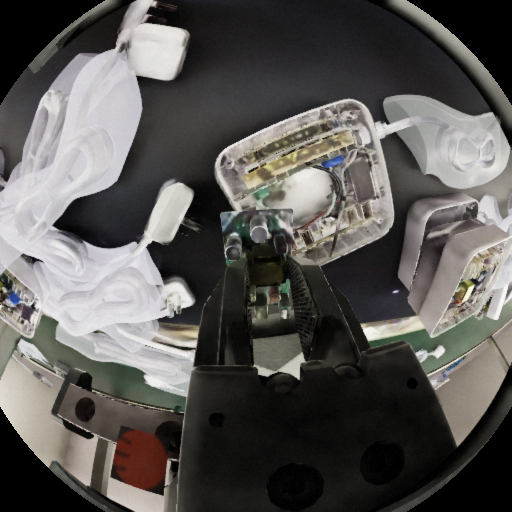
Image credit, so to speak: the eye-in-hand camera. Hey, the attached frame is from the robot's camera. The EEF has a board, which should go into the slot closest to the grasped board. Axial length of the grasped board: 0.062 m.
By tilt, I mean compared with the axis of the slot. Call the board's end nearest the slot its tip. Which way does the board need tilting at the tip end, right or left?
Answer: Right

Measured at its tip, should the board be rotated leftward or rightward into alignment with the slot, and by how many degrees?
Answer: Rightward, 9°

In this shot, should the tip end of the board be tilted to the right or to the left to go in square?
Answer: It should be tilted to the right.

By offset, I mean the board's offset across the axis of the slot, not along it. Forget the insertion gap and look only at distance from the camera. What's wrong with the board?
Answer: Too far from the camera.

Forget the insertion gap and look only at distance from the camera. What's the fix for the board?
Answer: Move it toward the camera.

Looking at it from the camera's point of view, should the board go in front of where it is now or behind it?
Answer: front

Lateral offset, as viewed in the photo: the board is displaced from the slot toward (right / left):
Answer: Left

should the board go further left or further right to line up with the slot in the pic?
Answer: further right

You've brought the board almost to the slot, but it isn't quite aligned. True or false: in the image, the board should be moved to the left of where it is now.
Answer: False

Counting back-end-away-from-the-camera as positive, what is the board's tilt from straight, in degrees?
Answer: 2 degrees

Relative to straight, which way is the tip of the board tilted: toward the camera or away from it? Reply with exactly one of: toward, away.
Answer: toward
